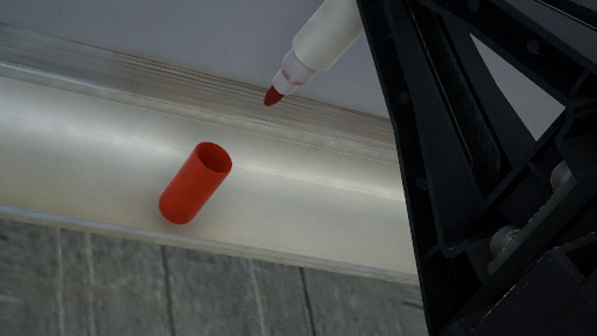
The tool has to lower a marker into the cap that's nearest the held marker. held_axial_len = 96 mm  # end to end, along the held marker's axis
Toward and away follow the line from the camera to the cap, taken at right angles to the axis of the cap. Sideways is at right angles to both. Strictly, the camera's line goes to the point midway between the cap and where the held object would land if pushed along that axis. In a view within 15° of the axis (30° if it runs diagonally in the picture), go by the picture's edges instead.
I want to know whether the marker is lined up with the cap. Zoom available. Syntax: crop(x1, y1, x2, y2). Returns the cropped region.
crop(140, 0, 350, 210)
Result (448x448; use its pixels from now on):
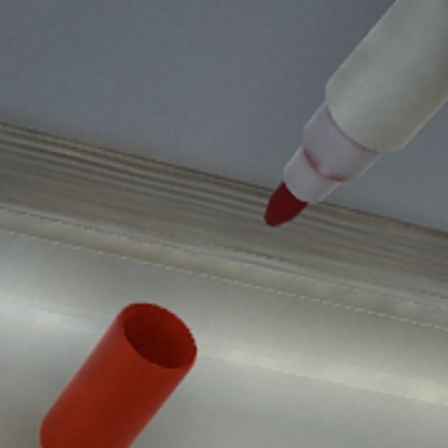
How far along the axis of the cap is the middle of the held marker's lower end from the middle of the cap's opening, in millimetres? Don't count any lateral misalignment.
20.7 mm
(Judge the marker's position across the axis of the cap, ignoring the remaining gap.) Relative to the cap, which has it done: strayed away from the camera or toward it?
away
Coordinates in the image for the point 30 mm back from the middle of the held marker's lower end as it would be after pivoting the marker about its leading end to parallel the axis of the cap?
(408, 45)
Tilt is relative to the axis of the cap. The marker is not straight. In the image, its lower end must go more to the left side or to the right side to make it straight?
right
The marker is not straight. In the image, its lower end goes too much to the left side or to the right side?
left
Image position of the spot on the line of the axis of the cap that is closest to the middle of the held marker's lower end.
(244, 225)
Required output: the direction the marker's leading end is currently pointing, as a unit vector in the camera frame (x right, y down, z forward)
[-0.53, 0.55, 0.64]
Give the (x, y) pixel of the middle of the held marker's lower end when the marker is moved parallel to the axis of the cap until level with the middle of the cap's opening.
(182, 332)
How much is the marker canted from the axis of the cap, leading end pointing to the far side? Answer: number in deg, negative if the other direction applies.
+2
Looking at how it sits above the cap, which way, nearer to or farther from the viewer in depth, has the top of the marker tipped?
Toward the viewer
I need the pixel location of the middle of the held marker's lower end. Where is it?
(269, 222)
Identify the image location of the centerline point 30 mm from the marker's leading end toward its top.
(416, 57)
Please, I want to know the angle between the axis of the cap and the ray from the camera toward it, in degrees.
49°
